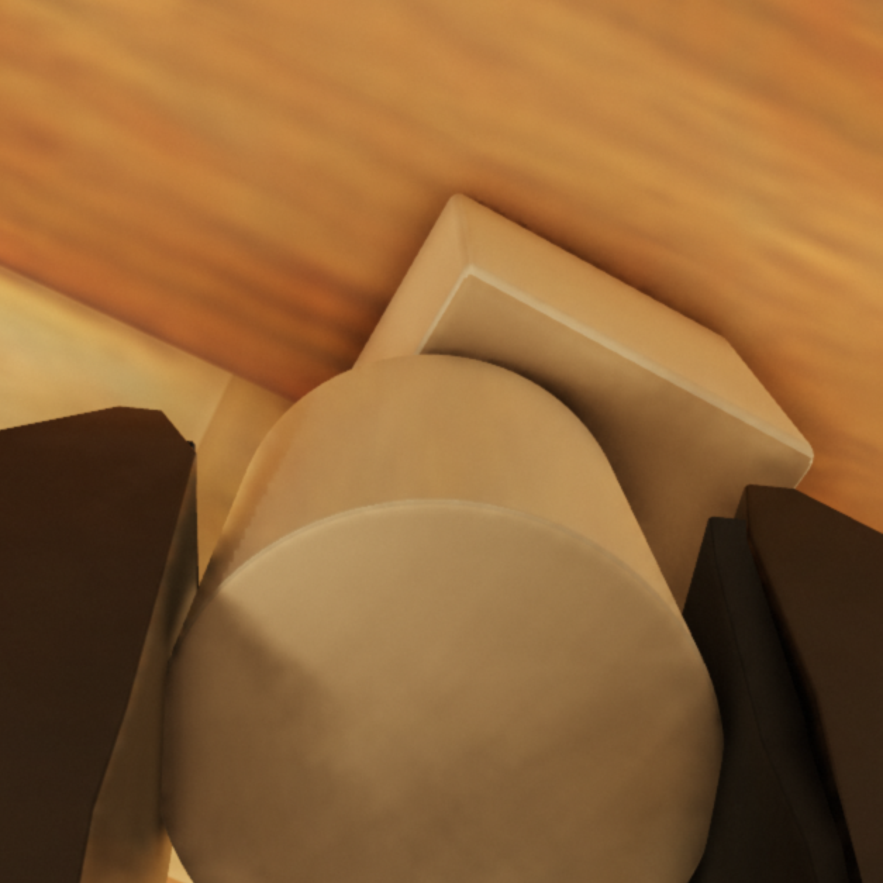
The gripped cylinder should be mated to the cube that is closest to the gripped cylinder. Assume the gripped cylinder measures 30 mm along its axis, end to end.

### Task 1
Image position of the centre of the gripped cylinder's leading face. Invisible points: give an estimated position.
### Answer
(428, 542)
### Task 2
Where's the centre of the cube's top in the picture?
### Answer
(541, 523)
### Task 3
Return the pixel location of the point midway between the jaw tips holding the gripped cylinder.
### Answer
(436, 591)
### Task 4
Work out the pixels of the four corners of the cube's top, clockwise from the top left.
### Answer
(466, 262), (825, 457), (608, 750), (276, 585)
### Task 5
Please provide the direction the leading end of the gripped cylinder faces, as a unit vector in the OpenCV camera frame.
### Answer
[0.06, -0.24, 0.97]
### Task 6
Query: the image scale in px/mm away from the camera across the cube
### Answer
12.0
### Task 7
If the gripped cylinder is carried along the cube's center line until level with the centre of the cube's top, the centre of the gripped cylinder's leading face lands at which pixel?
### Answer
(427, 528)
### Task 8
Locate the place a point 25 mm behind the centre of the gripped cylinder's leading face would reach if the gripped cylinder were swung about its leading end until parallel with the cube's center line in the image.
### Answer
(432, 754)
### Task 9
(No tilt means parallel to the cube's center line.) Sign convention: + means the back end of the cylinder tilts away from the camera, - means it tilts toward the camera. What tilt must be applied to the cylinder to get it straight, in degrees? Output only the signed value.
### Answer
+5
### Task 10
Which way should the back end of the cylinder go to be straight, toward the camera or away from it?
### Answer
Away from the camera, by 5°.
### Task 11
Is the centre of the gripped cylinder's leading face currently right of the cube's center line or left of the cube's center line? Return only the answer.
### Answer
Left
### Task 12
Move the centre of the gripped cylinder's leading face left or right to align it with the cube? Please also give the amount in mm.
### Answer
Right, 8.6 mm
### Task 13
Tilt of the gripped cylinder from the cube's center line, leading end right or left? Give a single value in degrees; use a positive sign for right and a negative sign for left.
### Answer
-1
